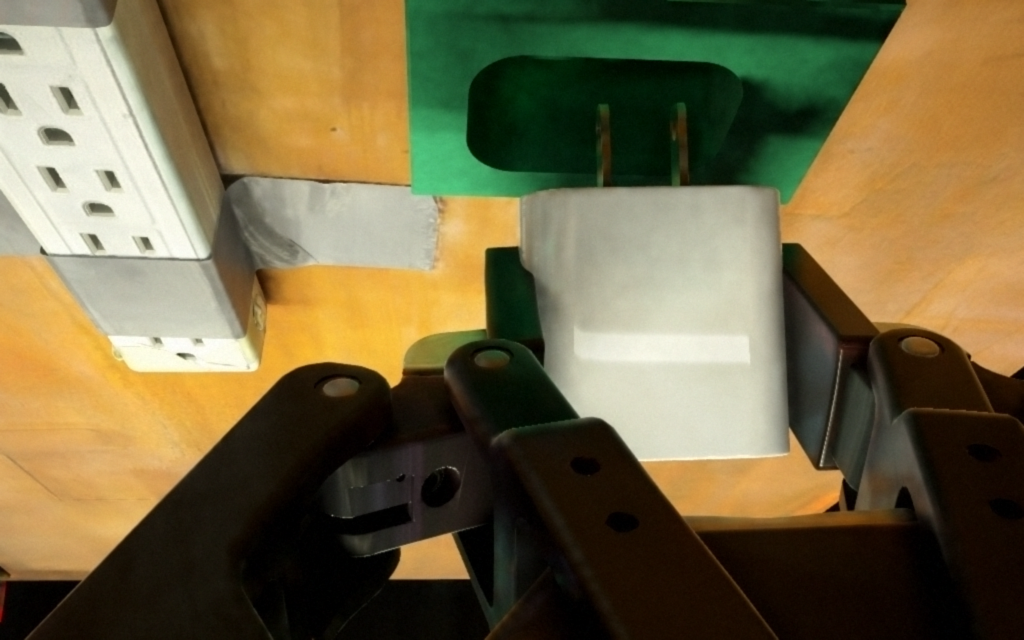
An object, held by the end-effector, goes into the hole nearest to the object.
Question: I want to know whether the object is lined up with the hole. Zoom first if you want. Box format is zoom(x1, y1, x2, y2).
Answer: zoom(400, 0, 1000, 600)
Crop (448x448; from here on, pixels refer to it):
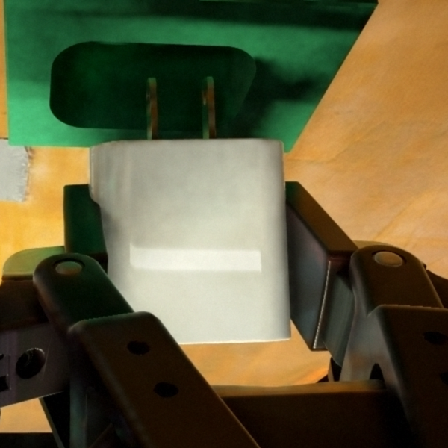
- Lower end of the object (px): (179, 78)
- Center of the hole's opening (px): (149, 90)
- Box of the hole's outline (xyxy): [49, 41, 256, 131]
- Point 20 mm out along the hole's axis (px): (155, 163)
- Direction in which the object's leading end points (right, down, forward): [-0.03, -1.00, 0.05]
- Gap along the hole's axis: 1.7 mm
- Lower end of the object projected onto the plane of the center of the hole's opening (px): (178, 72)
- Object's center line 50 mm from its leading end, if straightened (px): (199, 284)
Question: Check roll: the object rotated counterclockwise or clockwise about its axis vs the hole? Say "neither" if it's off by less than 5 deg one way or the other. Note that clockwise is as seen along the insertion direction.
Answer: neither
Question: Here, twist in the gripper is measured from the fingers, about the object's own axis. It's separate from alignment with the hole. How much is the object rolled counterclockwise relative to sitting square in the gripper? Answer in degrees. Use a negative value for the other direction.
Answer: 0.9
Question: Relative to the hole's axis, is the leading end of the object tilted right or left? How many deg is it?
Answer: Right, 3.1 deg
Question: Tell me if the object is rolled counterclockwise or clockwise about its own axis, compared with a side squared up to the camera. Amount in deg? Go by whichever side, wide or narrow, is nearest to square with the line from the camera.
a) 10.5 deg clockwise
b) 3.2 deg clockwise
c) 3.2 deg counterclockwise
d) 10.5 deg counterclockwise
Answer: a
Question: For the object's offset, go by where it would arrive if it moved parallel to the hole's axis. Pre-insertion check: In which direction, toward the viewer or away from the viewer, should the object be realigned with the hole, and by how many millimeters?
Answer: Away from the viewer, 5.2 mm
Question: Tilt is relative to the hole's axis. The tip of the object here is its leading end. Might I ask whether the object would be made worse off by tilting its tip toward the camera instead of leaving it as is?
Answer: Yes
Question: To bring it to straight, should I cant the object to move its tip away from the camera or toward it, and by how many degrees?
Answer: Tip away from the camera, 23.4°
